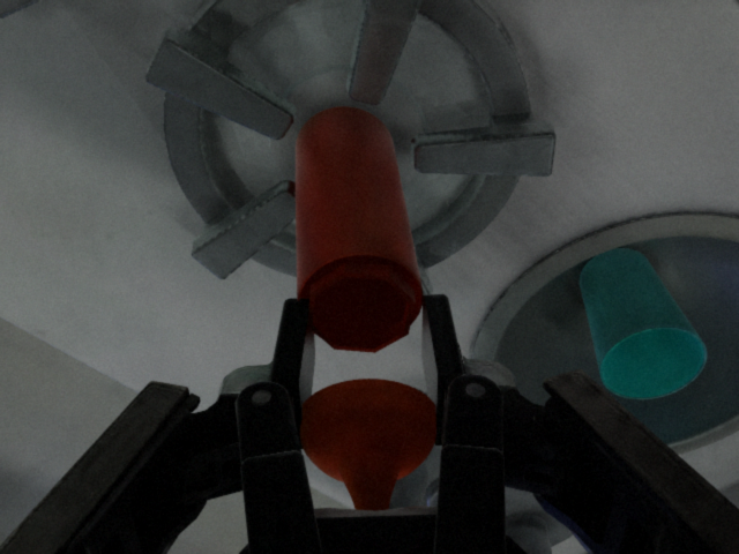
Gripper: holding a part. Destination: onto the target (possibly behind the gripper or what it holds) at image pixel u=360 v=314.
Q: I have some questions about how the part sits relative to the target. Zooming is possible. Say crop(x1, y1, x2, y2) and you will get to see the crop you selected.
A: crop(230, 204, 580, 554)
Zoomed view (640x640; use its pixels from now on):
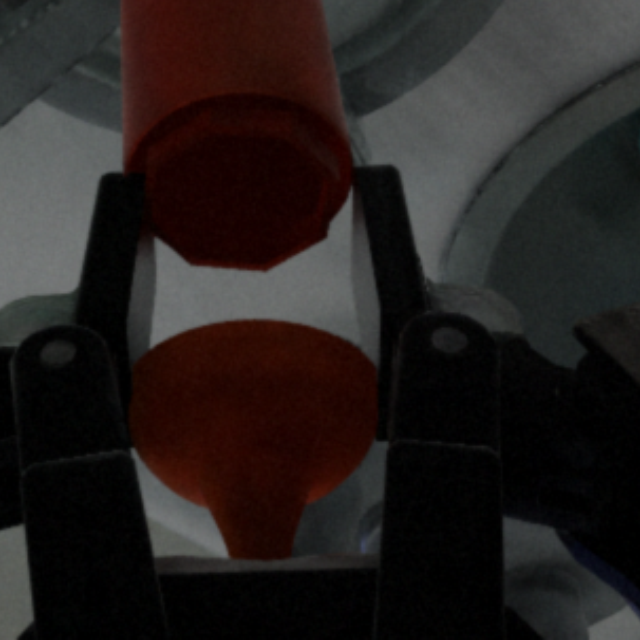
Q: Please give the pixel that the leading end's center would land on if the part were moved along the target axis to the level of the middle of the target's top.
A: [251, 256]
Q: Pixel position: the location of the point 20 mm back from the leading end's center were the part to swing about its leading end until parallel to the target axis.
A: [253, 524]
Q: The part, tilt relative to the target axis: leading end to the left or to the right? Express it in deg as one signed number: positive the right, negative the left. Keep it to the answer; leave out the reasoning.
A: 1
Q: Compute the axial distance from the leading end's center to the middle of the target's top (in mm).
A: 26.9 mm
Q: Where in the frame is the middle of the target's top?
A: [239, 201]
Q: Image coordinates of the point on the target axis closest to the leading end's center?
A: [239, 341]
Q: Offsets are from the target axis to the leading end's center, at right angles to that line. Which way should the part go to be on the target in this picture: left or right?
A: left
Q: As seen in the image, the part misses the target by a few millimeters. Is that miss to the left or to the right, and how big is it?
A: To the right, 1.7 mm
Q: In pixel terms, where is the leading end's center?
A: [252, 396]
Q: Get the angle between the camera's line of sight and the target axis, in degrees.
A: 42°
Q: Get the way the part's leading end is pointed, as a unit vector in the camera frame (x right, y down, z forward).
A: [0.00, -0.69, 0.72]
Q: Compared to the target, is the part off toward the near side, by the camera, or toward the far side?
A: Toward the far side, 11.1 mm.
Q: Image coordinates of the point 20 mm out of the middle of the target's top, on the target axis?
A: [239, 302]
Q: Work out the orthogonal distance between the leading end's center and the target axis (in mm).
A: 11.3 mm
